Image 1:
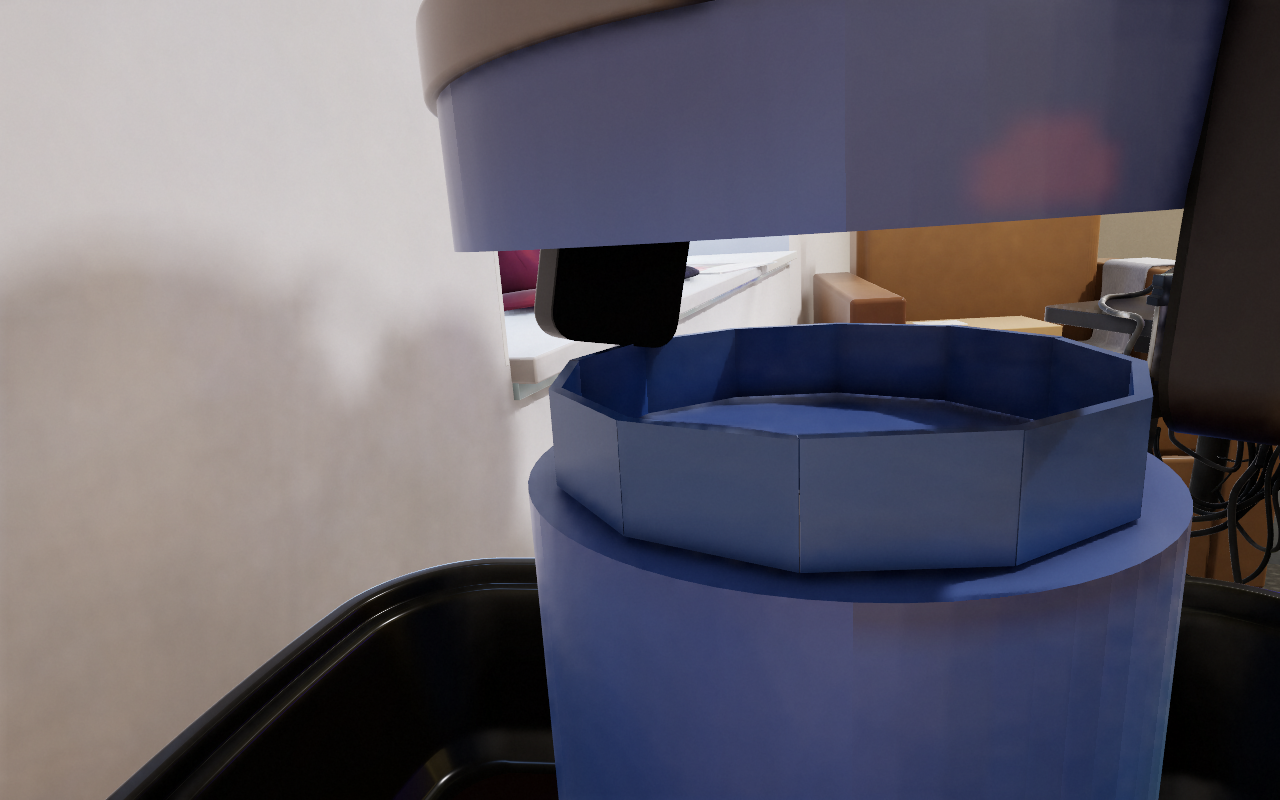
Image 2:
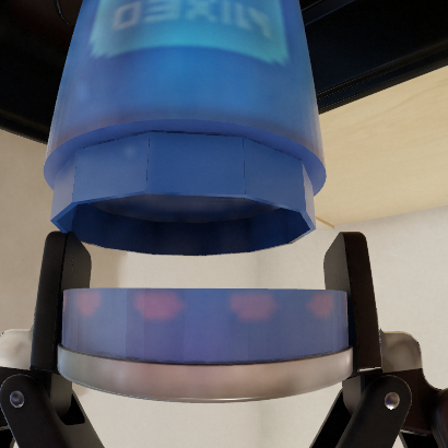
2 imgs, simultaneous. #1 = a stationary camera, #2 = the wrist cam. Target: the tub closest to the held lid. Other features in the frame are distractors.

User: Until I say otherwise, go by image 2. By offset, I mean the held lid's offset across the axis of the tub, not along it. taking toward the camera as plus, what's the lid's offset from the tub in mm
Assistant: -7 mm

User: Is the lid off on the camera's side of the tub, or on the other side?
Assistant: the other side

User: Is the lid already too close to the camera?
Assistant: No

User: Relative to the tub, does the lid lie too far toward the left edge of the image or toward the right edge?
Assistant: It lies too far toward the right edge.
